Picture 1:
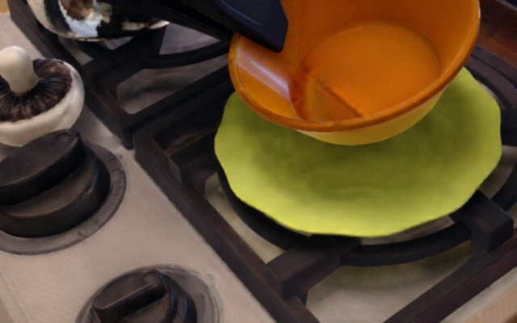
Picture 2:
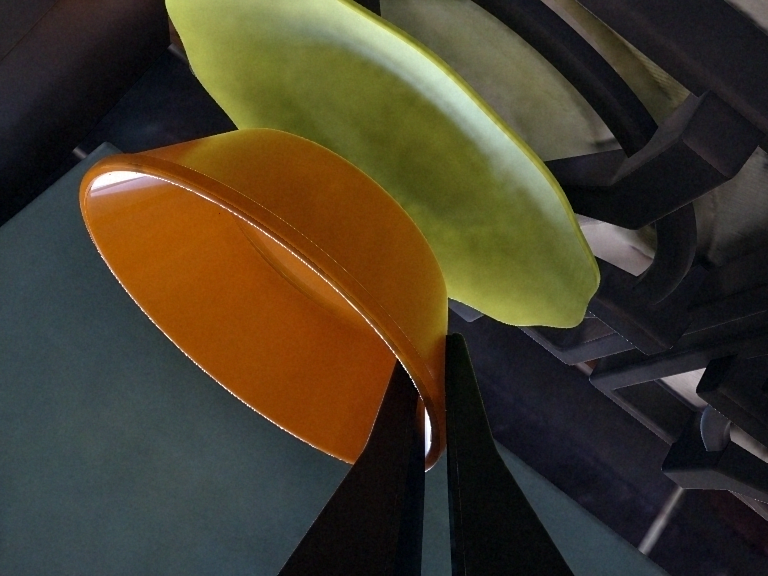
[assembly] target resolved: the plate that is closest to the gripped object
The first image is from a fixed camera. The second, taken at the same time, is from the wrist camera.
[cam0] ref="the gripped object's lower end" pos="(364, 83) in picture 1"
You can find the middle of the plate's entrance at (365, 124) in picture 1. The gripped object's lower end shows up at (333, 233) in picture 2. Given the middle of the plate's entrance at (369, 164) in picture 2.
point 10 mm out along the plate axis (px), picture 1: (364, 102)
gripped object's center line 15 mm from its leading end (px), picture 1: (355, 52)
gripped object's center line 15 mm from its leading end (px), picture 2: (288, 288)
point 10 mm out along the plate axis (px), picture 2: (339, 202)
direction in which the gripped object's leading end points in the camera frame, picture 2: [0.54, -0.72, 0.45]
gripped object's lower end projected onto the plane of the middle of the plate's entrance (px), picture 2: (377, 178)
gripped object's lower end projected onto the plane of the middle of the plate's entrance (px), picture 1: (367, 116)

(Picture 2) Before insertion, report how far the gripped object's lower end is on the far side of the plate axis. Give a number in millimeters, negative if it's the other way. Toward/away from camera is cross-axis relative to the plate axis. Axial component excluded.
+2.8

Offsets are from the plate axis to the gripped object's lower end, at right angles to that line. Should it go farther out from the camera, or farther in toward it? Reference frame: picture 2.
Farther in toward the camera, 2.8 mm.

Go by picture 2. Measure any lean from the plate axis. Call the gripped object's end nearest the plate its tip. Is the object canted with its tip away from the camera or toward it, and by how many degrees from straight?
Tip away from the camera, 11°

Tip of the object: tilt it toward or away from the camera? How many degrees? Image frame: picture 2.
Toward, 11°

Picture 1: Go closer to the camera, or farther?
Closer.

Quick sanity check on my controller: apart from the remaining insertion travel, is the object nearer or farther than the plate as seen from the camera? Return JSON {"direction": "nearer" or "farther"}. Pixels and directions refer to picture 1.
{"direction": "farther"}
